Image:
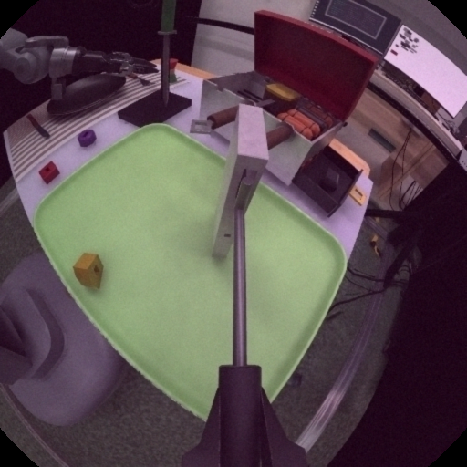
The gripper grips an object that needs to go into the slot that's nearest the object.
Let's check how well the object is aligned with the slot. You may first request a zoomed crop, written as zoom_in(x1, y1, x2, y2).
zoom_in(110, 150, 390, 430)
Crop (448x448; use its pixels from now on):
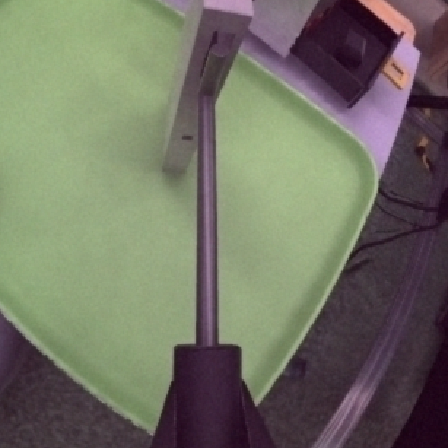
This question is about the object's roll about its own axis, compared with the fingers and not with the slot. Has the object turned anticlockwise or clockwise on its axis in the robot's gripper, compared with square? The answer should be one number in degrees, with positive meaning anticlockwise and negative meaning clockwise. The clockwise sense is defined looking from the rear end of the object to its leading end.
-6
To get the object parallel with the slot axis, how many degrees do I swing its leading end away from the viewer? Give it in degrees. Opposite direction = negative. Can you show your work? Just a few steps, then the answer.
If it were straight, the object would be seen about 52° from end-on
It's seen about 47° from end-on
Its rear end leans 52 - 47 = 5° toward the viewer, so its leading end points away from the viewer
Answer: -5
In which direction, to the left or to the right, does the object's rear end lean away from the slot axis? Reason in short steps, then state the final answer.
Leading end at [211, 70]
50 mm back along its center line: [214, 203]
If it were straight, that would be at [209, 207]
The difference has a component of 4.7 px to the right
At about 3.48 px/mm, that's 4.7 / 3.48 = 1.4 mm
Its rear end leans asin(1.4 / 50) = 2° that way, so its leading end points to the left
Answer: Right
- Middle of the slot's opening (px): [215, 58]
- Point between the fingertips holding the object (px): [206, 379]
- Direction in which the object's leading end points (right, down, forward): [0.01, -0.85, 0.53]
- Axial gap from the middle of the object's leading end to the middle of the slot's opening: 5.8 mm
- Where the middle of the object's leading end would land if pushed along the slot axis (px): [211, 58]
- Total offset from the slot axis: 1.5 mm
